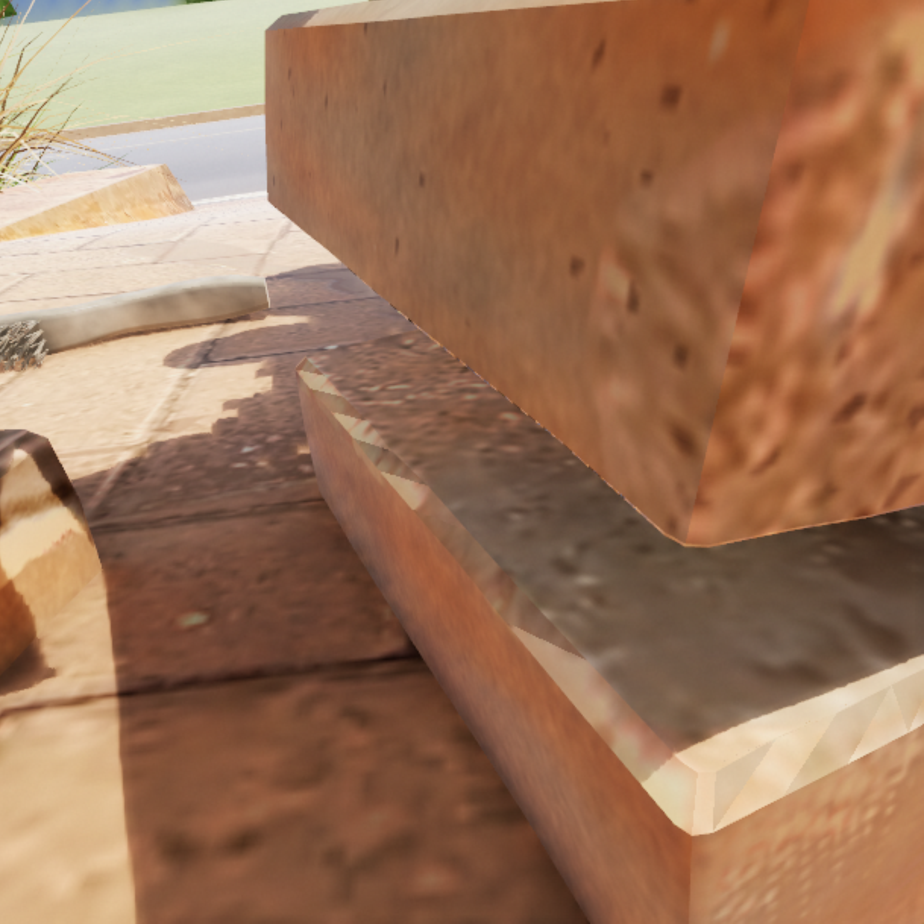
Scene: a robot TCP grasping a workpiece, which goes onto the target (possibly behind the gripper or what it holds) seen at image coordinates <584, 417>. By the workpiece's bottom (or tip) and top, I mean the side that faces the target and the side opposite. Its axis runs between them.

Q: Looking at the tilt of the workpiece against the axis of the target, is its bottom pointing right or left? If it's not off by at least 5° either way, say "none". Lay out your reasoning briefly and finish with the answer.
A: Bottom at x=578, y=278
50 mm back along its center line: x=614, y=20
If it were straight, that would be at x=568, y=21
The difference has a component of 46.1 px right
At about 5.36 px/mm, that's 46.1 / 5.36 = 8.6 mm
Its top leans asin(8.6 / 50) = 10° that way, so its bottom points left
=> Left

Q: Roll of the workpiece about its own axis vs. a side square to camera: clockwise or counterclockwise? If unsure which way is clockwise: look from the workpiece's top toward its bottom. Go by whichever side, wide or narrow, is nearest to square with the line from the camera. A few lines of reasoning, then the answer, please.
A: Across its bottom, its midline runs from x=362, y=286 to x=753, y=272
Square to the camera, that would run from x=361, y=255 to x=813, y=303
So it's rolled about 33° counterclockwise
=> Counterclockwise

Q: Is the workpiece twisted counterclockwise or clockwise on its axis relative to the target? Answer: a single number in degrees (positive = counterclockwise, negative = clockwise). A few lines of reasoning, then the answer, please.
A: Across its bottom, its midline runs from x=362, y=286 to x=753, y=272
Matched to the target, that would run from x=363, y=287 to x=751, y=272
So it's rolled about 1° clockwise
=> -1

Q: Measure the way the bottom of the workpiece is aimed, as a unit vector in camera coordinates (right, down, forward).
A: [-0.06, 0.91, 0.42]

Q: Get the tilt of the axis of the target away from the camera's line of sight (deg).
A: 66°

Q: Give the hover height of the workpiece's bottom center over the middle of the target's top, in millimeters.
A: 33.4 mm

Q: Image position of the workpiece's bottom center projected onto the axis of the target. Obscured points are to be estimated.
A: x=579, y=277

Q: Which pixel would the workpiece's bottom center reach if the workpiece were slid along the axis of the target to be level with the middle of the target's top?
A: x=583, y=418
